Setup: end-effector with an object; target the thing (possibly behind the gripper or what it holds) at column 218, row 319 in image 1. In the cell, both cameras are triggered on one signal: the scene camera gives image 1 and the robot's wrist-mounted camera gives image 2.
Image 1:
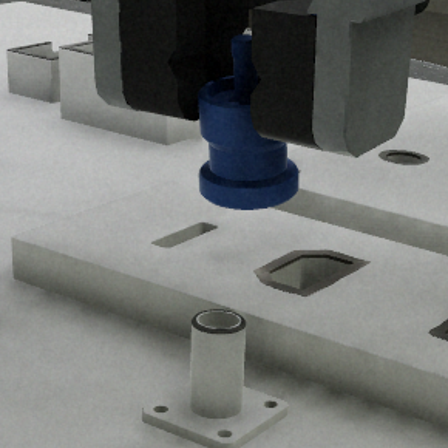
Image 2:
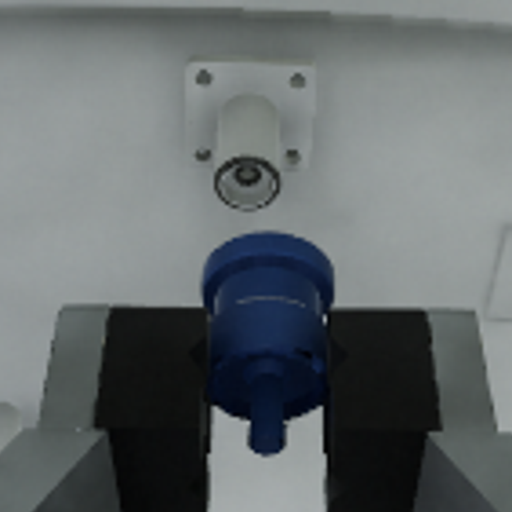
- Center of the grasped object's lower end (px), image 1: (249, 190)
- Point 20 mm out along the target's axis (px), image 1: (222, 193)
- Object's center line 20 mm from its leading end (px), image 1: (245, 54)
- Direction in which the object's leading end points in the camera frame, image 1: [0.01, 0.83, 0.55]
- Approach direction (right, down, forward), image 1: [-0.06, 0.88, 0.46]
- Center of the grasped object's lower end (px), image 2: (268, 275)
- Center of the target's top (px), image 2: (247, 185)
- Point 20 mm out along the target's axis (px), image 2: (244, 294)
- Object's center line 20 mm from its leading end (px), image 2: (267, 428)
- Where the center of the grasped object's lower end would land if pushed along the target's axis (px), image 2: (268, 165)
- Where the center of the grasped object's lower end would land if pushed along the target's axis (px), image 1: (243, 317)
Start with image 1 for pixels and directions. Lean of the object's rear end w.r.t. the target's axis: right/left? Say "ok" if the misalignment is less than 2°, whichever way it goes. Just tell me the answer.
Left
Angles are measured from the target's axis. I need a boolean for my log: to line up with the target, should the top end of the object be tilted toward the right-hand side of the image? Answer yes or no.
yes
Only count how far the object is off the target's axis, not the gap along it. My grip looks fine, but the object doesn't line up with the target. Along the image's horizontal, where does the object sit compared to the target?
To the right of it.
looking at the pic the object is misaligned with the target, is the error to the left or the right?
to the right
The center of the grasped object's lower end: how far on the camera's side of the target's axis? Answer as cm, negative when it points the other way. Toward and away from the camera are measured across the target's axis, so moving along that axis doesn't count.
-0.12
